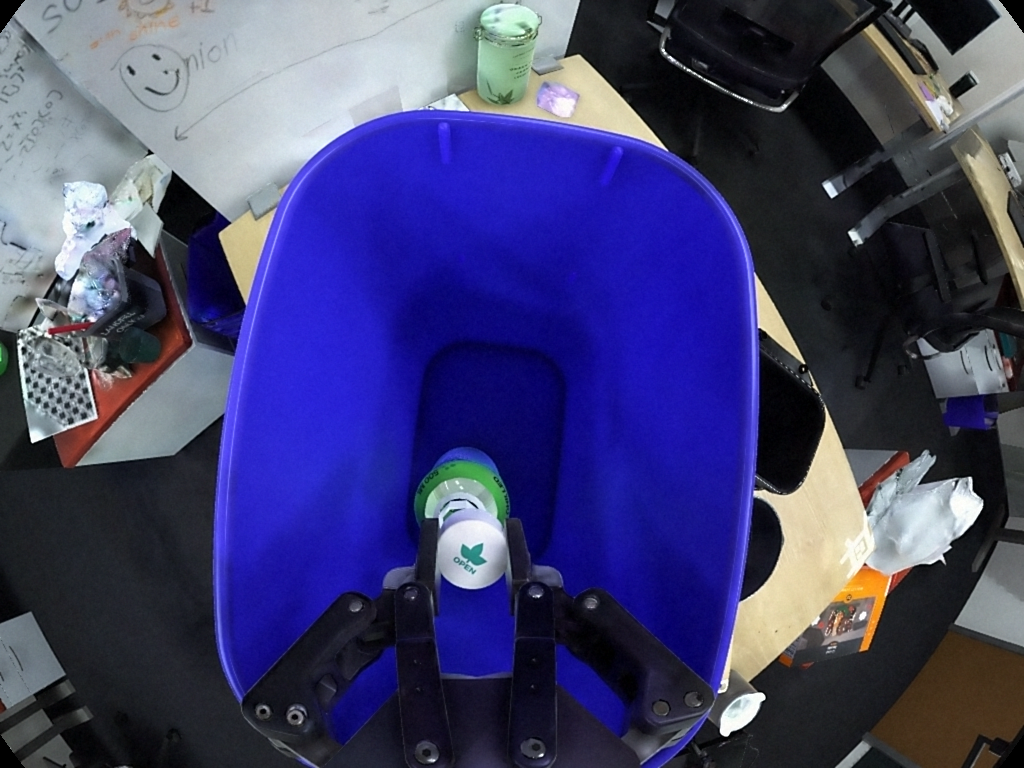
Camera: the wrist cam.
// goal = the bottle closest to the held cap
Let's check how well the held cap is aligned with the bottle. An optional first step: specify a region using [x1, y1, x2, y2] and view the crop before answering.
[410, 430, 570, 590]
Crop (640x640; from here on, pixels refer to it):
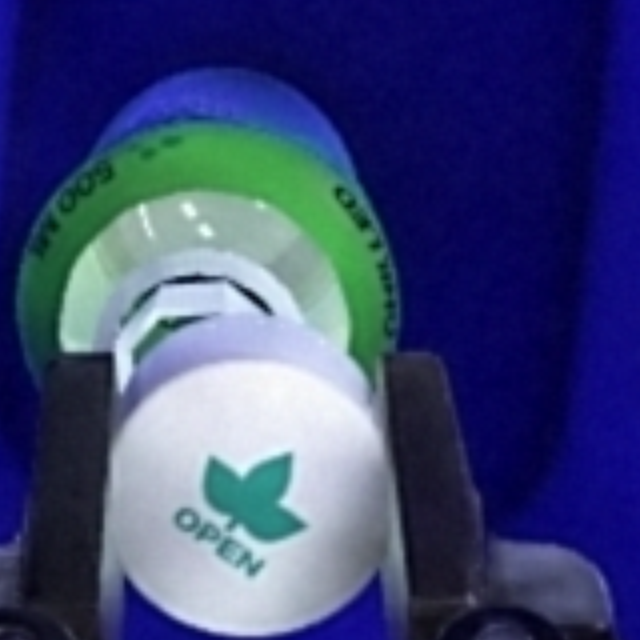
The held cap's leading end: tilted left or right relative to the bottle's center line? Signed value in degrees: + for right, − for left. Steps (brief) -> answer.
Leading end at (247, 442)
20 mm back along its center line: (249, 500)
If it were straight, that would be at (247, 496)
The difference has a component of 2.2 px right
At about 10.2 px/mm, that's 2.2 / 10.2 = 0.2 mm
Its back end leans asin(0.2 / 20) = 1° that way, so its leading end points left
Final answer: -1
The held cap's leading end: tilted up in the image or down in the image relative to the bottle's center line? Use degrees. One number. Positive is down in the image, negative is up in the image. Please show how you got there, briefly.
Leading end at (247, 442)
20 mm back along its center line: (249, 500)
If it were straight, that would be at (247, 496)
The difference has a component of 3.5 px down in the image
At about 9.48 px/mm, that's 3.5 / 9.48 = 0.4 mm
Its back end leans asin(0.4 / 20) = 1° that way, so its leading end points up in the image
Final answer: -1
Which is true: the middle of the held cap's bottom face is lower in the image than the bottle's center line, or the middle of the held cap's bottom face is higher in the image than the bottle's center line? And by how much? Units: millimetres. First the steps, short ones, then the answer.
Leading end at (247, 442), bottle at (196, 386)
Gap along the axis ≈ 48.4 mm
Pushed straight on, it lands at (248, 348)
Its miss has a component of 38.0 px up in the image
Scale that way ≈ 6.98 px/mm
Offset = 38.0 / 6.98 = 5.4 mm
Final answer: Higher, 5.4 mm
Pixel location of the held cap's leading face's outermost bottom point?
(249, 568)
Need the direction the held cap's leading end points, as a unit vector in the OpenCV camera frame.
[-0.10, 0.07, 0.99]
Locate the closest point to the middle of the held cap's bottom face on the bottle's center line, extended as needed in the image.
(183, 489)
